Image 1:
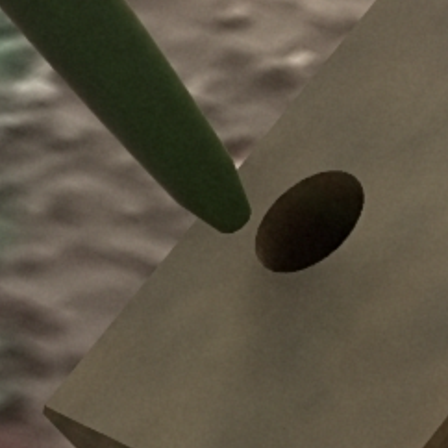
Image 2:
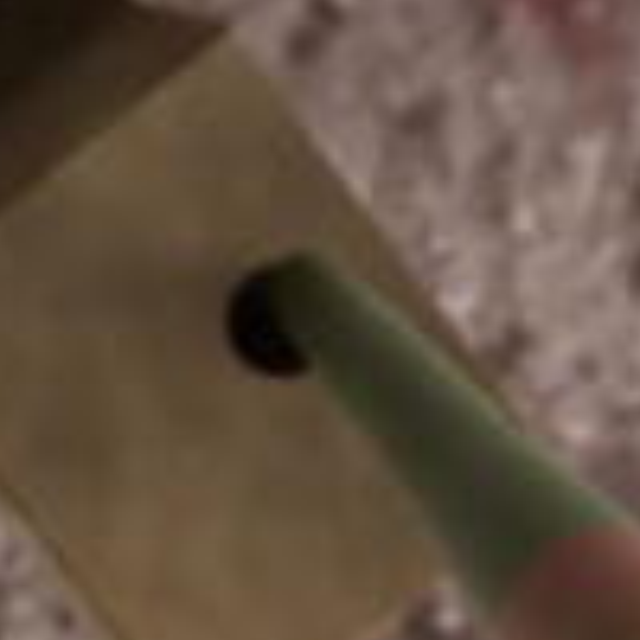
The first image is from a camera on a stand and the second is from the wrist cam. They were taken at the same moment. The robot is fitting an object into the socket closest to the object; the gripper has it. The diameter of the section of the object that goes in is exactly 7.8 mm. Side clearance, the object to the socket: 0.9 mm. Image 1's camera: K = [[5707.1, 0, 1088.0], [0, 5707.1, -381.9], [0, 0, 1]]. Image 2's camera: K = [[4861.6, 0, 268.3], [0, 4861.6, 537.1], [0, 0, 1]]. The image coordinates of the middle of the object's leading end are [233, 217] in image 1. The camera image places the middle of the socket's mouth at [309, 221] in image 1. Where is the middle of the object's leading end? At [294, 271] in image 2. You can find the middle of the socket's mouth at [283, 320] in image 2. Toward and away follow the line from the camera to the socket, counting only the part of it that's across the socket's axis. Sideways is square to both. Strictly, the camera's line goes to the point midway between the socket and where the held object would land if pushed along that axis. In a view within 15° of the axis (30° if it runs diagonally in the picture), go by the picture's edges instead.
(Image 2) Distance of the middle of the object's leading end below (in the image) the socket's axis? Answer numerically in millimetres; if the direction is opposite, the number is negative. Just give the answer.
-4.4

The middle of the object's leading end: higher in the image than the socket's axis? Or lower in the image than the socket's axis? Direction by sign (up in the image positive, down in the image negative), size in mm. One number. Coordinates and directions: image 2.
4.4
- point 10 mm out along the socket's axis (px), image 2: [311, 334]
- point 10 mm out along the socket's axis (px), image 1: [238, 141]
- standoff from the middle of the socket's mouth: 3.8 mm
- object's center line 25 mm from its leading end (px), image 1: [76, 16]
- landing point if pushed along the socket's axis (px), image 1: [259, 247]
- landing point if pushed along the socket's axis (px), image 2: [284, 267]

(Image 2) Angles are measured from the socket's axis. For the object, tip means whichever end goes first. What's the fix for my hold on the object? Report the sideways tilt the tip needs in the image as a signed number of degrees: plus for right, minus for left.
-4°

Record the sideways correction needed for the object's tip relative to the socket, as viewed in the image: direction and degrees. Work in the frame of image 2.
Left, 4°

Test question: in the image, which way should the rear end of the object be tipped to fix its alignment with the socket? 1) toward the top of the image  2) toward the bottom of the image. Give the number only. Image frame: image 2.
1

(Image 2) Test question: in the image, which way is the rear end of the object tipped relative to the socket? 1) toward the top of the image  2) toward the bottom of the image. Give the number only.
2
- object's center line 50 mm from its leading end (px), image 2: [404, 401]
